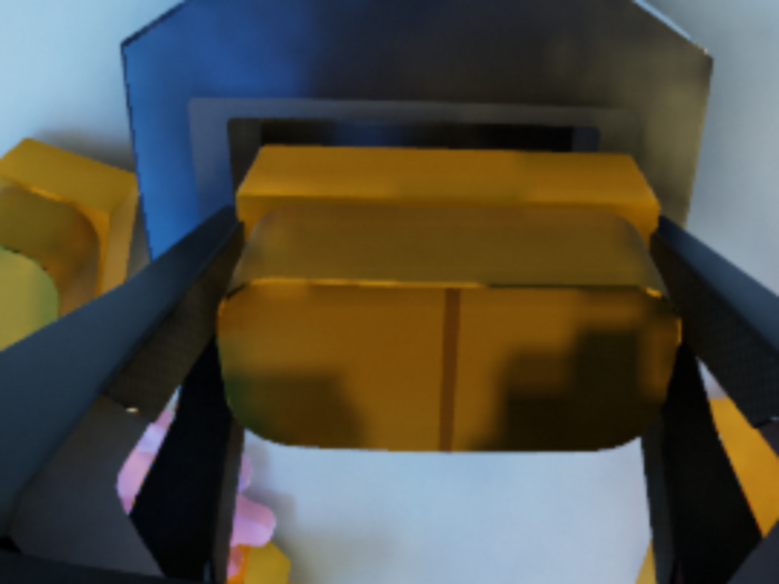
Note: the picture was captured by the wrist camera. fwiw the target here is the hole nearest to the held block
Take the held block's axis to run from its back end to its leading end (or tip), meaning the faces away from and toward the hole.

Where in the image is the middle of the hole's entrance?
x=410, y=206
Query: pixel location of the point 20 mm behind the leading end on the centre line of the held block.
x=446, y=294
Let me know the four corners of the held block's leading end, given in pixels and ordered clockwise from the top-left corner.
x=260, y=144, x=633, y=153, x=609, y=307, x=272, y=300
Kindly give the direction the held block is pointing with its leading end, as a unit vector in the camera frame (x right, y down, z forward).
[0.00, -0.42, 0.91]
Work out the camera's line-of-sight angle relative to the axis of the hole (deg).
27°
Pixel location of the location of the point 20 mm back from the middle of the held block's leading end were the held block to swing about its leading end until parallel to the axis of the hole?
x=444, y=295
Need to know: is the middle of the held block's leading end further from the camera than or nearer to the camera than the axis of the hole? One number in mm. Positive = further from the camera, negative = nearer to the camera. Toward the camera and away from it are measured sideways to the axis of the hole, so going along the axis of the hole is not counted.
3
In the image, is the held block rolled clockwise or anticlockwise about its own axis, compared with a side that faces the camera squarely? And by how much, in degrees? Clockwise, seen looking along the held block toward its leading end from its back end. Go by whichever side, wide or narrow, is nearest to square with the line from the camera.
clockwise, 3°
